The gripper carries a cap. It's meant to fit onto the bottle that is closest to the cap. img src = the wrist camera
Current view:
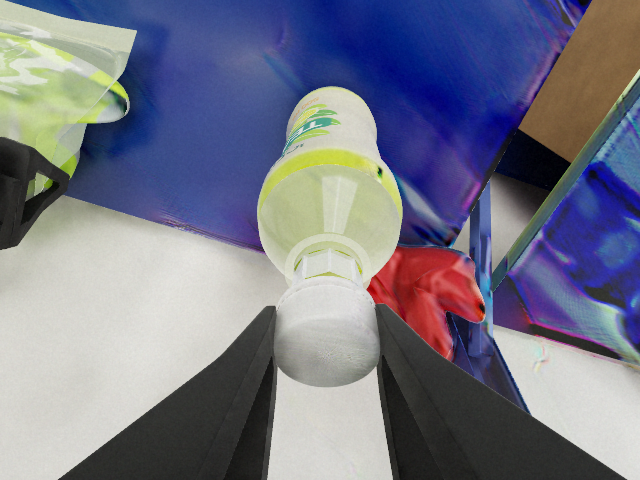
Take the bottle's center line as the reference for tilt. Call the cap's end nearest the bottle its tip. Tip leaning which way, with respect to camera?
Toward the camera.
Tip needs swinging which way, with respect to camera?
Away from the camera.
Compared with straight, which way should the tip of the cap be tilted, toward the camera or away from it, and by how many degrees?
Away from the camera, 3°
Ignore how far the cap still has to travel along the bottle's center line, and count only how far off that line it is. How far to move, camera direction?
1.5 mm away from the camera.
